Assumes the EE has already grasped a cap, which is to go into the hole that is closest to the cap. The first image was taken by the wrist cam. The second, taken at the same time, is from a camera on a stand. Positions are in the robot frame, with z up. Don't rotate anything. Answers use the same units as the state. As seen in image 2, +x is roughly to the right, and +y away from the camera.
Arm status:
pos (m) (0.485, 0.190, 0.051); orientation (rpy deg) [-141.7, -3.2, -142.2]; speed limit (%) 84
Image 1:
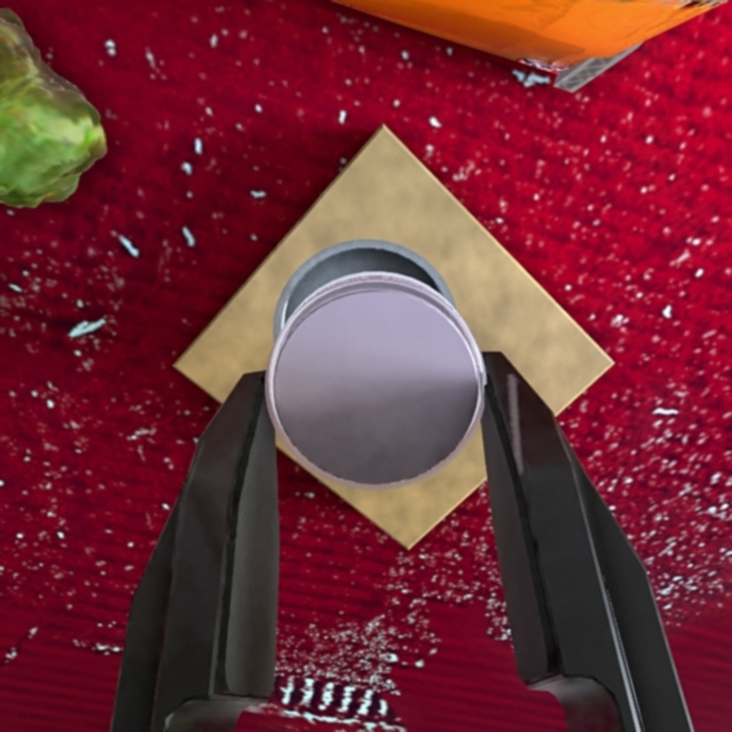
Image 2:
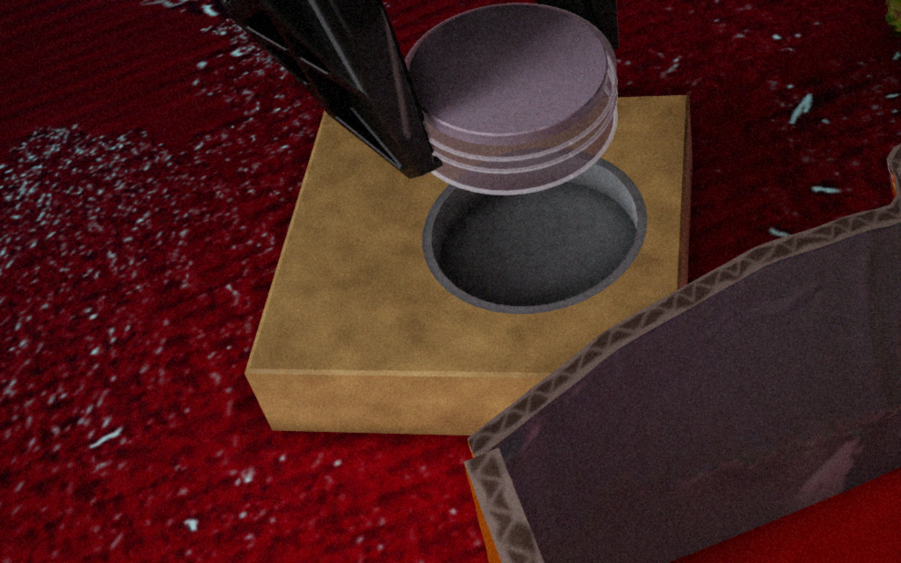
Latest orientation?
[-141.7, -3.2, -142.2]
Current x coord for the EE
0.485 m
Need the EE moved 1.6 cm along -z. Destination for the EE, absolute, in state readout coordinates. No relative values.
(0.485, 0.190, 0.035)
